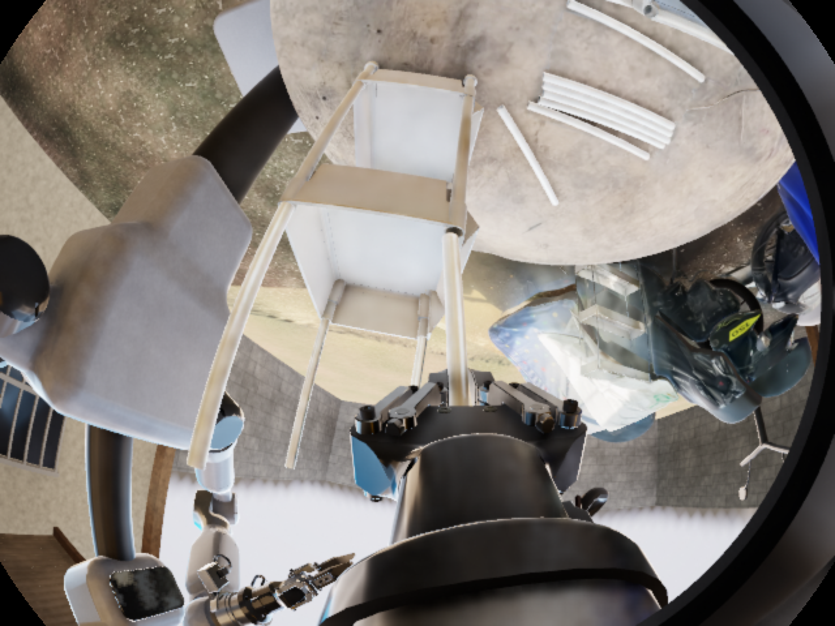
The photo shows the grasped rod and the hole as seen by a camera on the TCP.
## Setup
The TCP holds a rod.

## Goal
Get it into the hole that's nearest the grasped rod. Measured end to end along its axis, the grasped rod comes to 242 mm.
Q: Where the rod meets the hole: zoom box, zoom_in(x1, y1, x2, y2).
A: zoom_in(400, 190, 540, 330)
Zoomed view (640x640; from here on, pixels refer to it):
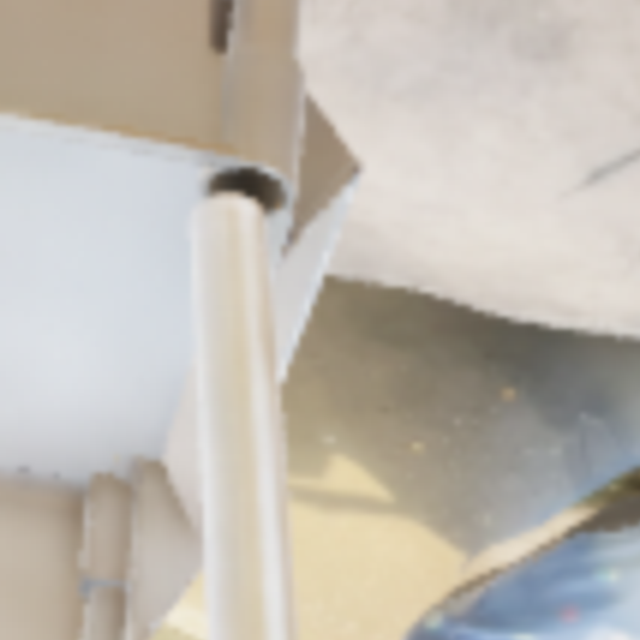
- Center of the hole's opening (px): [246, 193]
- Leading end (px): [227, 217]
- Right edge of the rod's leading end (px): [265, 218]
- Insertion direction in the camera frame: [0.15, -0.89, 0.44]
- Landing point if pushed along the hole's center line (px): [229, 203]
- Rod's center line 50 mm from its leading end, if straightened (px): [197, 443]
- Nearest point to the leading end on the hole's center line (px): [245, 208]
